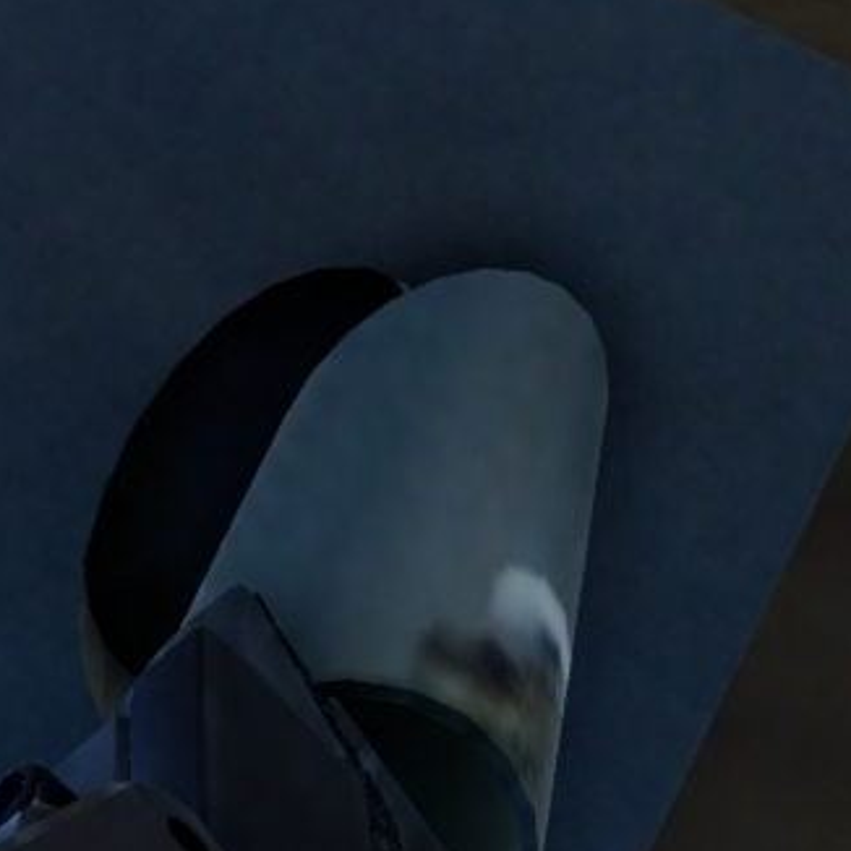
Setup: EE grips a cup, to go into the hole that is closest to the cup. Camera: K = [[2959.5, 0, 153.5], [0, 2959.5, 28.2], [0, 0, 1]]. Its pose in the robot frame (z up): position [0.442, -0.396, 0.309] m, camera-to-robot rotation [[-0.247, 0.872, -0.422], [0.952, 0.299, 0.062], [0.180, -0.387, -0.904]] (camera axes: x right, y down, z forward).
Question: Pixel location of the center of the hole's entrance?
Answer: (269, 518)
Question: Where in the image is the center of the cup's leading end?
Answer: (433, 446)
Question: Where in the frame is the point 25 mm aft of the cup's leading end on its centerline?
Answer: (366, 669)
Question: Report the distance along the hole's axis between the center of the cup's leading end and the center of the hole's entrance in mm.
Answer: Unclear when looking along the axis: about 8 to 32 mm. A look from the side would settle it.
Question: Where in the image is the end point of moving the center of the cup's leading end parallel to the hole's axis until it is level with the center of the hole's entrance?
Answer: (418, 427)
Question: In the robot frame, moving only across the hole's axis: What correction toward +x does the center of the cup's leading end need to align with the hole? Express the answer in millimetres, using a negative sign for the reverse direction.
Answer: 9.1
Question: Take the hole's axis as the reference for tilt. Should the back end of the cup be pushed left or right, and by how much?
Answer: Right, 16°
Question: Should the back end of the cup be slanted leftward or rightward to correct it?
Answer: It should be slanted rightward.
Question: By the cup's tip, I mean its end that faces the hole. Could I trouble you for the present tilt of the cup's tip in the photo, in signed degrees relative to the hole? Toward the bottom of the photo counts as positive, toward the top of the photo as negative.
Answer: -29°
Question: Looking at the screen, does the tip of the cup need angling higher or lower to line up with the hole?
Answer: Lower
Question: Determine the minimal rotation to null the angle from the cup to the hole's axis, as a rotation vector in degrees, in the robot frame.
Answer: [-7, -33, 1]
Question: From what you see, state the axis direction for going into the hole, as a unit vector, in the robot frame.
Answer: [-0.41, 0.05, -0.91]
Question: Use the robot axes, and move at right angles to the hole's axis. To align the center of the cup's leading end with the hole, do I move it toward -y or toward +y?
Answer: -y
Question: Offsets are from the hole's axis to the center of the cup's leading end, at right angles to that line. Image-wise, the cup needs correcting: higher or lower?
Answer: Lower
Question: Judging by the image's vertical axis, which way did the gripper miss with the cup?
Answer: Up
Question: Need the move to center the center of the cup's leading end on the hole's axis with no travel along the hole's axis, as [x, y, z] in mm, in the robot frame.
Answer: [9.1, -8.9, -4.6]
